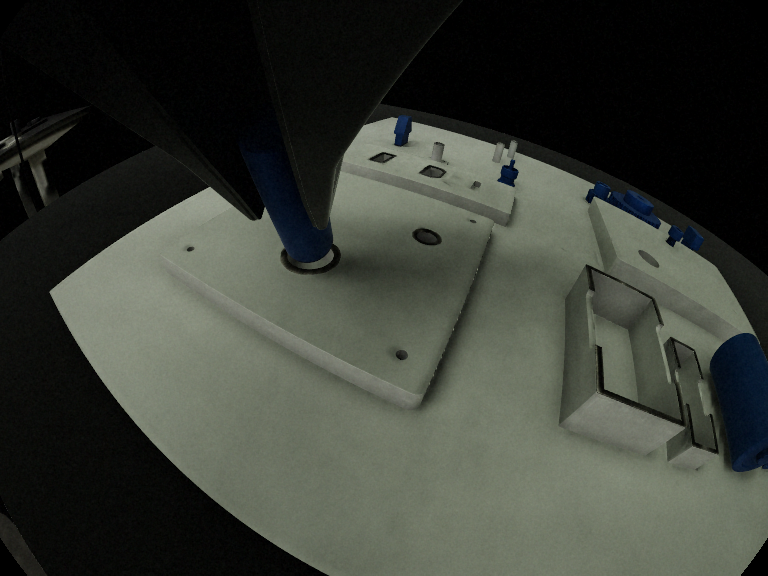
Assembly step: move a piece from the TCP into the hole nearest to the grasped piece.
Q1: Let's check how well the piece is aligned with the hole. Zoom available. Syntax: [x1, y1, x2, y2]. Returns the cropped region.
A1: [100, 70, 440, 410]
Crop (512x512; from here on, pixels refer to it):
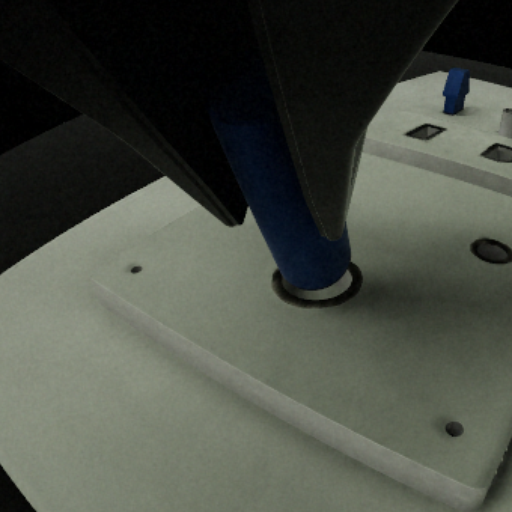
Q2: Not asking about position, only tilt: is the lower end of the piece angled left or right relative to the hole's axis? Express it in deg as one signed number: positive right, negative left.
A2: 8
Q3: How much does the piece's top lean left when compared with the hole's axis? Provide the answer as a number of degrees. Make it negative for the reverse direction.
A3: 8
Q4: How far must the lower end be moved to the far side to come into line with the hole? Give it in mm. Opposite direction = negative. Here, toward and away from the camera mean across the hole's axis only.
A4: 9.4
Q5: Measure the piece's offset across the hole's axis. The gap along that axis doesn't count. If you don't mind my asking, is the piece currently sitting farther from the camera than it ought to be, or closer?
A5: closer
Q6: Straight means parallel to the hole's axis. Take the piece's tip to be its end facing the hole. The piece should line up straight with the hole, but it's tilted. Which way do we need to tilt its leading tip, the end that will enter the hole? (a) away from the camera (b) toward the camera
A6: b
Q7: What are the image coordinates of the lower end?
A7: (314, 257)
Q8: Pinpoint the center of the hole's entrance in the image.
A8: (317, 277)
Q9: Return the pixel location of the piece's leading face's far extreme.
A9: (311, 226)
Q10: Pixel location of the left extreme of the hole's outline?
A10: (281, 279)
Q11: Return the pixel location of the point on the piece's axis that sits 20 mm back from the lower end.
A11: (297, 205)
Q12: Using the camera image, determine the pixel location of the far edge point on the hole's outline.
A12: (316, 257)
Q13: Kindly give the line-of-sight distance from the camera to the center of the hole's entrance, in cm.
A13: 11.6 cm
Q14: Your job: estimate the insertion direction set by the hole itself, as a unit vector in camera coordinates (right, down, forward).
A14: [-0.12, 0.74, 0.66]
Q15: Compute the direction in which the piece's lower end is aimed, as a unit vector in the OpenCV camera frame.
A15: [-0.06, 0.33, 0.94]
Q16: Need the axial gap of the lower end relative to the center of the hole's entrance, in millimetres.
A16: 12.2
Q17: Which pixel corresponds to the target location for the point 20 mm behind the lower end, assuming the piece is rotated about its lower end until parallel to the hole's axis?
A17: (313, 170)
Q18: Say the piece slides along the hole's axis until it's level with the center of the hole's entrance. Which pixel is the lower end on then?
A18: (316, 302)
